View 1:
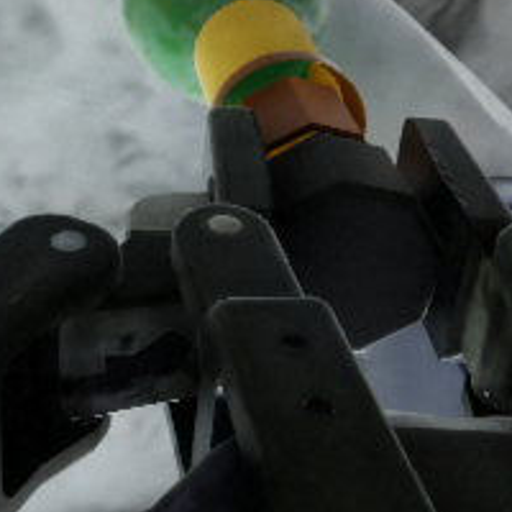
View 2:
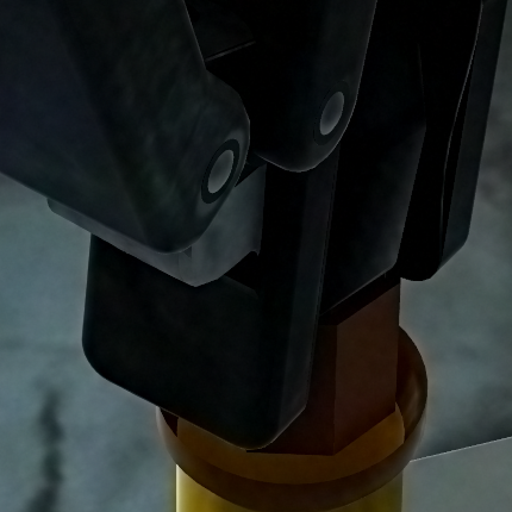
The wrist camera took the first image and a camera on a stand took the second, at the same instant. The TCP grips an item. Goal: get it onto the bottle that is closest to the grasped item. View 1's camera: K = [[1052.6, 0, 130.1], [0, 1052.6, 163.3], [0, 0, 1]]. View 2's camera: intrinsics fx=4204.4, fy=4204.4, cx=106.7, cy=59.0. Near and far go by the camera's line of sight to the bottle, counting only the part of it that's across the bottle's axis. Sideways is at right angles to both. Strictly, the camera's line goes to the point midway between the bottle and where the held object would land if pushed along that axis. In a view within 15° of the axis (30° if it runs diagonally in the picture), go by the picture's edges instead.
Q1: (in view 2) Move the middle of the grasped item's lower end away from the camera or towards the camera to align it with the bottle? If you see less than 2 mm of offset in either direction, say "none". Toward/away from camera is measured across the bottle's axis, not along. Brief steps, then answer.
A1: View 2: leading end at [260, 227], bottle at [294, 248]
View 1: leading end at [323, 209], bottle at [313, 185]
Let g be the gap along the axis, d the offset away from view 2's camera, and s the offset to the right in view 2
s ≈ -3.3 mm
In view 2 it looks 1.9 mm out along the axis: 0.71 g + 0.7 d = 1.9
In view 1 it looks -0.2 mm across the axis (right is positive): -1.0 d - 0.05 s = -0.2
Solving: g = 2.3 mm, d = 0.4 mm
Final answer: none
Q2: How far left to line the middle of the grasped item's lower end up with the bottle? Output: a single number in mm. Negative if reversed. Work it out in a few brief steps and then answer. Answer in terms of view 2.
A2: Leading end at [260, 227], bottle at [294, 248]
Gap along the axis ≈ 2.4 mm
Pushed straight on, it lands at [260, 245]
Its miss has a component of 34.1 px left
Scale that way ≈ 10.41 px/mm
Offset = 34.1 / 10.41 = 3.3 mm
Final answer: -3.3
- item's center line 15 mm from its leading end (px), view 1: [342, 252]
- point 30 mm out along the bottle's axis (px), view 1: [366, 296]
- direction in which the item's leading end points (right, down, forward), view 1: [-0.01, -0.37, 0.93]
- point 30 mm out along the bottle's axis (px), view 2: [298, 14]
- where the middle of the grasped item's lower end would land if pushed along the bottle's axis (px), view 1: [319, 201]
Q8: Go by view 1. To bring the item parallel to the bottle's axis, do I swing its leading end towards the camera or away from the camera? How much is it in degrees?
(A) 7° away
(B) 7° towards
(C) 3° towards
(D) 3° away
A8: B
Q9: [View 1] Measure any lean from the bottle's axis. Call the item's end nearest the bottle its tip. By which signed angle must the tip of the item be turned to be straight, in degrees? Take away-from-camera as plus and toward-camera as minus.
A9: -7°
